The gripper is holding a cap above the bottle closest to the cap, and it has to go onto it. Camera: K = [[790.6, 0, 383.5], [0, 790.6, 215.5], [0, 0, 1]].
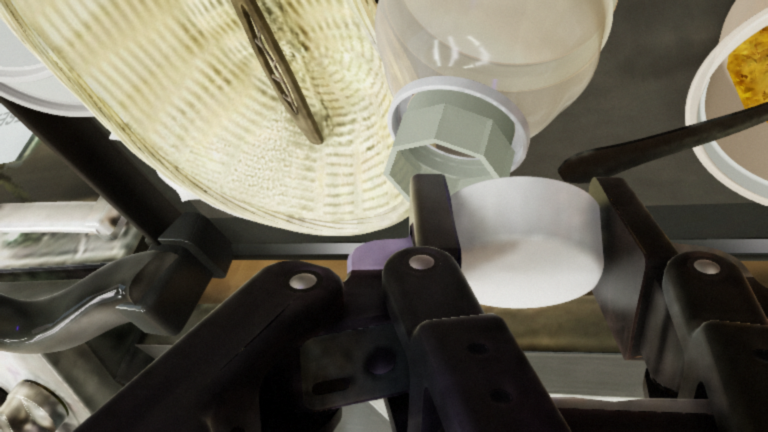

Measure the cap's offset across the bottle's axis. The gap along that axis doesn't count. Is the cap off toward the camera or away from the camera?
toward the camera
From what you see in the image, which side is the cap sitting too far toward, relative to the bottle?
The right
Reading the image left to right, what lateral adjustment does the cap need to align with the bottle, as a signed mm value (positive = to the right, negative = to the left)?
-17.6 mm
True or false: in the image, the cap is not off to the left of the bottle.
True
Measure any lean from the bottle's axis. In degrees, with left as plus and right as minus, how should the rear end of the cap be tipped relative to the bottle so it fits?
+11°
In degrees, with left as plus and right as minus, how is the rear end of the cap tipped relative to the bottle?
-11°
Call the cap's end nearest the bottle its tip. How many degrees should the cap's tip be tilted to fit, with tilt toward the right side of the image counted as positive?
11°
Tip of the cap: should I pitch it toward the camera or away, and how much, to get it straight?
Away, 4°
